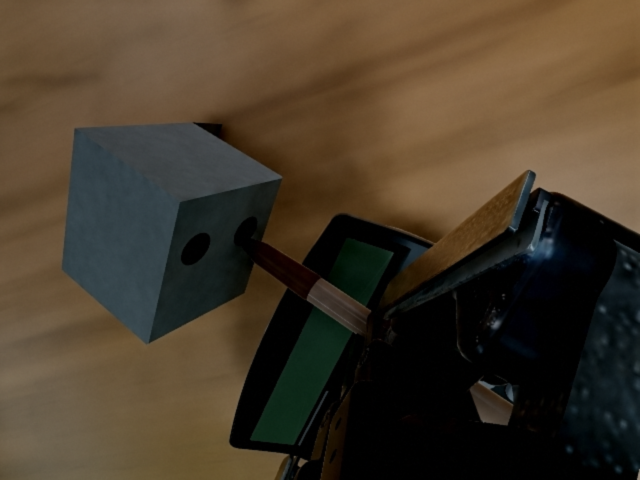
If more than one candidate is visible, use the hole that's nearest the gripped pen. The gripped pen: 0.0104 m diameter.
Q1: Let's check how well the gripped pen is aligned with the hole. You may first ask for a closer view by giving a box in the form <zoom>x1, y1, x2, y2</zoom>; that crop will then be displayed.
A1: <zoom>200, 190, 330, 320</zoom>
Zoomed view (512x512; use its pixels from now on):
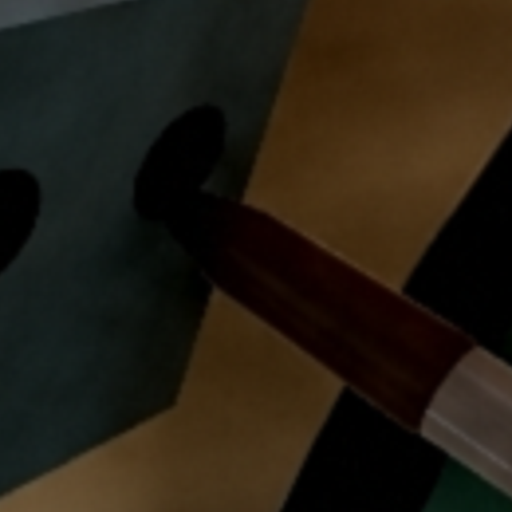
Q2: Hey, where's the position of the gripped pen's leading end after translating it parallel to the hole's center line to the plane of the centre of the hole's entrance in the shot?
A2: (157, 192)
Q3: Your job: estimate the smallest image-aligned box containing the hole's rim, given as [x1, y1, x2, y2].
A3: [133, 104, 225, 220]
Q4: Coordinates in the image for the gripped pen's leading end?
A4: (163, 197)
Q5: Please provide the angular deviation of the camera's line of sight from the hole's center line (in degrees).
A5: 62°
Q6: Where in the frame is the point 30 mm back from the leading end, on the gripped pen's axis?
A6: (413, 365)
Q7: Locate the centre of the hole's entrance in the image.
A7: (180, 163)
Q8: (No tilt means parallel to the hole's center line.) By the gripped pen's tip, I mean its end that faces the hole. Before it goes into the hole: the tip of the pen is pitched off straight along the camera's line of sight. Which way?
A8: Toward the lens
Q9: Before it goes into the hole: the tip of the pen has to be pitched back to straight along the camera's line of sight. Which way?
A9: Away from the lens
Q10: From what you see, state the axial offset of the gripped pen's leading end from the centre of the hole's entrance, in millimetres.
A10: 0.8 mm
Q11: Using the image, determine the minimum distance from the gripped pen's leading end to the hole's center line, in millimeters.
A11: 3.6 mm
